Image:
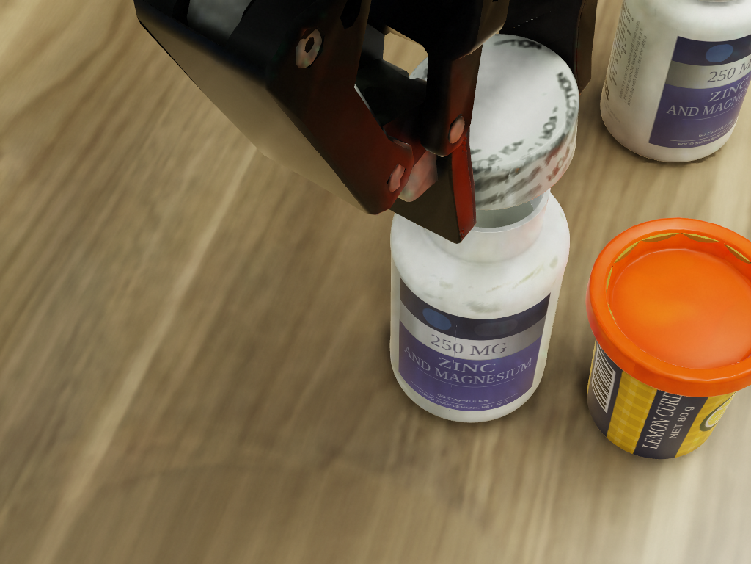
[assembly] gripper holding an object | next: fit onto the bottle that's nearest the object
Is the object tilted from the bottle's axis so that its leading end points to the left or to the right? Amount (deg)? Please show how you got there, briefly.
Leading end at (490, 146)
10 mm back along its center line: (488, 118)
If it were straight, that would be at (493, 116)
The difference has a component of 5.4 px to the left
At about 4.46 px/mm, that's 5.4 / 4.46 = 1.2 mm
Its upper end leans asin(1.2 / 10) = 7° that way, so its leading end points to the right
=> right, 7°
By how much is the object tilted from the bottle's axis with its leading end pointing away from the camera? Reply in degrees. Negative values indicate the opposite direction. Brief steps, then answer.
If it were straight, the object would be seen about 42° from end-on
It's seen about 39° from end-on
Its upper end leans 42 - 39 = 3° nearer to the camera, so its leading end points further from the camera
=> 3
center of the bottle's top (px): (485, 180)
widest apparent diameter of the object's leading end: 167 px
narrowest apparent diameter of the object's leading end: 128 px
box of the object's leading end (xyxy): [408, 84, 574, 213]
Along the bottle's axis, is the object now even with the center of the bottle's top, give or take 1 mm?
no
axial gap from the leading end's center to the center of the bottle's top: 12.3 mm
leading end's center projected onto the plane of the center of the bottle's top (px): (487, 180)
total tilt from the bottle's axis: 8°
